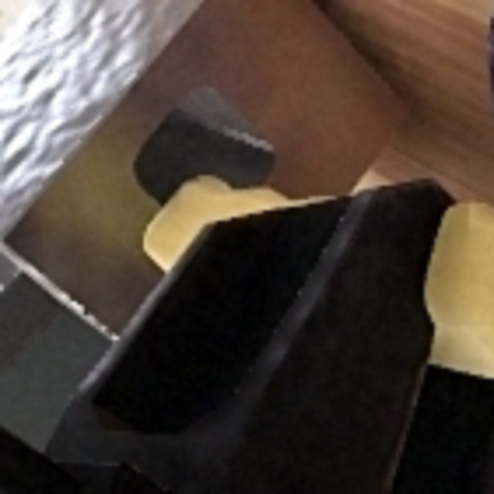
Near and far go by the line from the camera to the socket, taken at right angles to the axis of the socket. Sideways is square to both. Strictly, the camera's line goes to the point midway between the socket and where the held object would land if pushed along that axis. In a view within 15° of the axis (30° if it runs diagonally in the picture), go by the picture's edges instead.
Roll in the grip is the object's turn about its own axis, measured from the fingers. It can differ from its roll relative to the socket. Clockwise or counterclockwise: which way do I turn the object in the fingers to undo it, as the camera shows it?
counterclockwise

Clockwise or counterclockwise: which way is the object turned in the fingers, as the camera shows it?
clockwise

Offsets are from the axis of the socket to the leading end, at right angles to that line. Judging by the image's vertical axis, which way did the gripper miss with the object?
Down

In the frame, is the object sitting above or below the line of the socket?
Below

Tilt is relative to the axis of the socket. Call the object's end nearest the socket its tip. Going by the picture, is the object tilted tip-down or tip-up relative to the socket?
tip-down
